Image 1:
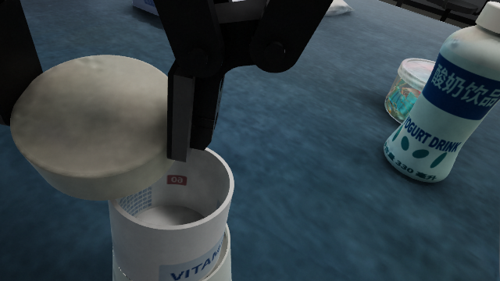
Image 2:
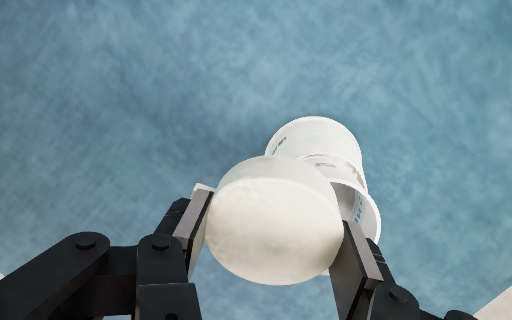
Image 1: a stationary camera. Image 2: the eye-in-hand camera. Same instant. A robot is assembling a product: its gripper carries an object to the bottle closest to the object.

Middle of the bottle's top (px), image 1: (173, 177)
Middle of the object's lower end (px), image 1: (112, 138)
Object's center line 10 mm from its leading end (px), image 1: (106, 122)
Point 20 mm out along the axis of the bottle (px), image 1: (175, 138)
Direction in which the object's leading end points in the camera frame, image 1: [-0.16, 0.57, 0.81]
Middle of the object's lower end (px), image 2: (274, 207)
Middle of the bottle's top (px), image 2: (327, 228)
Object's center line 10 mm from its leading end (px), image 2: (273, 222)
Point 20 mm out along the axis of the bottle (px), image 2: (335, 249)
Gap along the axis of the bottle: 7.8 mm
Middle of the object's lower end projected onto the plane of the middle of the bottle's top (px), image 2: (274, 201)
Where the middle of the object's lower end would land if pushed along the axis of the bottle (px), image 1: (113, 153)

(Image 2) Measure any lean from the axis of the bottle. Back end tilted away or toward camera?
away

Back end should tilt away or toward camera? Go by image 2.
toward

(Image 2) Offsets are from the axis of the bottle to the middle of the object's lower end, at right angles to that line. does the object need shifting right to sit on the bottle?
yes

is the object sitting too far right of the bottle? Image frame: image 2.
no

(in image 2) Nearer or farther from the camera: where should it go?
farther

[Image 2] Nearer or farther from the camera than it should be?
nearer

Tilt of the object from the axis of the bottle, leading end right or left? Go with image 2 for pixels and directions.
Right

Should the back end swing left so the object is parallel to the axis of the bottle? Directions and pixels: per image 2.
No
